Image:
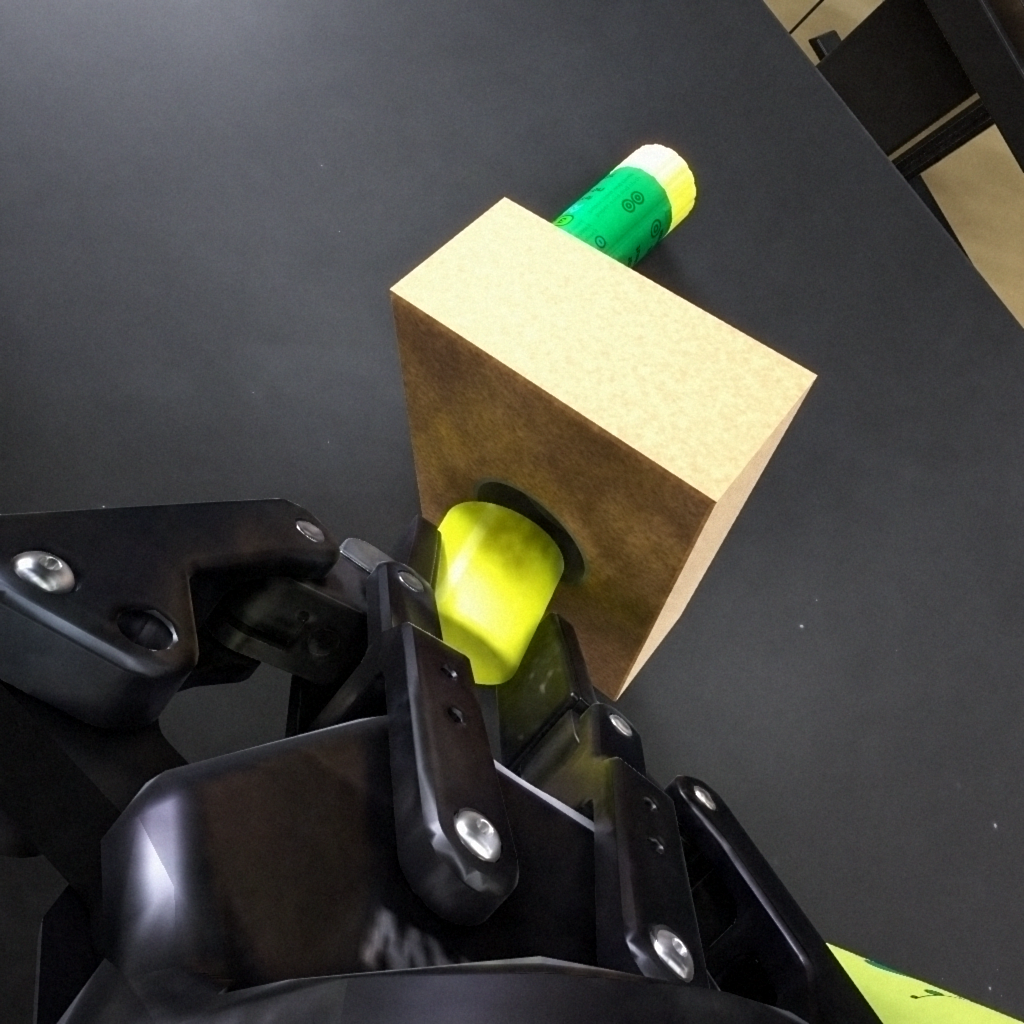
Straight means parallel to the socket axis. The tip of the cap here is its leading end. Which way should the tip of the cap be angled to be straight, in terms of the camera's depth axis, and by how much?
Toward the camera, 10°

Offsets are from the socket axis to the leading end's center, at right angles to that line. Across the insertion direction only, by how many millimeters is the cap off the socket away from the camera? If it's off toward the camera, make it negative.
+5.2 mm

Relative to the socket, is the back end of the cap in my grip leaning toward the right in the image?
Yes

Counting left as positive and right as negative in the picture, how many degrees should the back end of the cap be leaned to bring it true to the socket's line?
13°

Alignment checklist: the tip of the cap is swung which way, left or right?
left

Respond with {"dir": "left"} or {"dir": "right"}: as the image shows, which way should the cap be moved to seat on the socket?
{"dir": "right"}

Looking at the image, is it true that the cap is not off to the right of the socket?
Yes

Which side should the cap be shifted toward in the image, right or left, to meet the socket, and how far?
Right, 2.6 mm
